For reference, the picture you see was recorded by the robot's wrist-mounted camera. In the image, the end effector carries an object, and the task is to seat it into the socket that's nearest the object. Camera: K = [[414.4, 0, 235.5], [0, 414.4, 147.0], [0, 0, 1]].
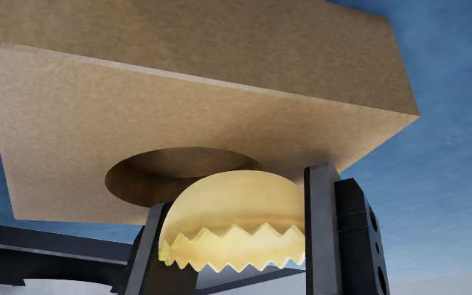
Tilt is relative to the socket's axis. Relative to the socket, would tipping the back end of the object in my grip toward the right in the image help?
Yes
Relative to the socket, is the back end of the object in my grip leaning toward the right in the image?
No
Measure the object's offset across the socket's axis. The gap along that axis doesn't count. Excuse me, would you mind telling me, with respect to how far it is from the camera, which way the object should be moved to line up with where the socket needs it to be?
Farther from the camera
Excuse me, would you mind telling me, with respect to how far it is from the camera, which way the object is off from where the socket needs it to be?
Too near the camera
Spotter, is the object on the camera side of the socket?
Yes
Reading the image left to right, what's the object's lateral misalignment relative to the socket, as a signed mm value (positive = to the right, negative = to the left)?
+15.8 mm
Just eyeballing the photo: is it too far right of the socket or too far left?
It's too far right.
